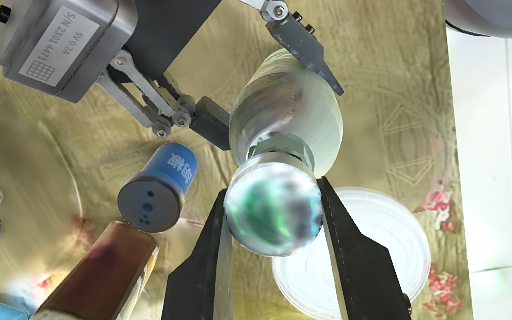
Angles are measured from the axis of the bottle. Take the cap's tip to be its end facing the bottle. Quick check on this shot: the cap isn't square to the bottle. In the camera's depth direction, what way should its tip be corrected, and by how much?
Toward the camera, 8.3°
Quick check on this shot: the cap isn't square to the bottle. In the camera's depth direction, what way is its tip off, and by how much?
Away from the camera, 8.3°
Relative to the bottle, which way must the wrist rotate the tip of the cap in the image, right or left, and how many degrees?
Right, 2.5 degrees
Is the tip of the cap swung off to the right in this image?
No.
